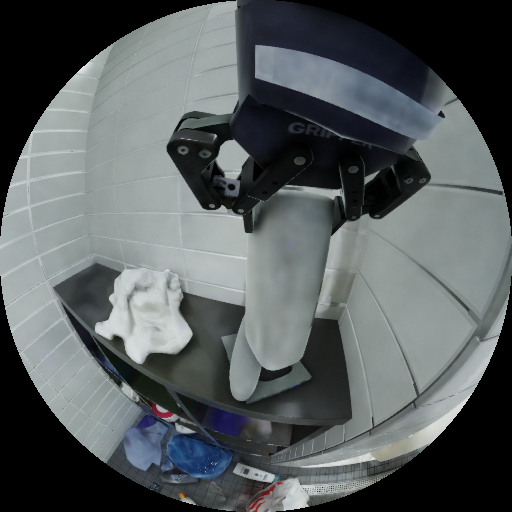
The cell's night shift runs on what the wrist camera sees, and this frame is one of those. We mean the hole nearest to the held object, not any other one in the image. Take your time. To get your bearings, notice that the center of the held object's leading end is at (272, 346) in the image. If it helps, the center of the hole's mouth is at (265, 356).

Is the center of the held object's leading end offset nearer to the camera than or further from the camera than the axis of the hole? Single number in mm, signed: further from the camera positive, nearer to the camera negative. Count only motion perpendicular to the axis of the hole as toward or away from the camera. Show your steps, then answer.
Lower end at (272, 346), hole at (265, 356)
Gap along the axis ≈ 36.3 mm
Pushed straight in, it lands at (269, 361)
Its miss has a component of 4.3 px nearer to the camera
Scale that way ≈ 0.53 px/mm
Offset = 4.3 / 0.53 = 8.1 mm
So: -8.1
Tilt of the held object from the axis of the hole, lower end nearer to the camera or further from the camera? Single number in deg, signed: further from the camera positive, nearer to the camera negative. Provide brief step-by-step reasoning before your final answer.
Lower end at (272, 346)
50 mm back along its center line: (276, 317)
If it were straight, that would be at (277, 319)
The difference has a component of 1.8 px further from the camera
At about 0.57 px/mm, that's 1.8 / 0.57 = 3.2 mm
Its top leans asin(3.2 / 50) = 4° that way, so its lower end points nearer to the camera
So: -4
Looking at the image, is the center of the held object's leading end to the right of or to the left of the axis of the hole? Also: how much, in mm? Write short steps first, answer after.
Lower end at (272, 346), hole at (265, 356)
Gap along the axis ≈ 36.3 mm
Pushed straight in, it lands at (269, 361)
Its miss has a component of 4.6 px to the right
Scale that way ≈ 0.68 px/mm
Offset = 4.6 / 0.68 = 6.8 mm
So: 6.8 mm right
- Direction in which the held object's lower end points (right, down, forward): [-0.04, 0.95, 0.31]
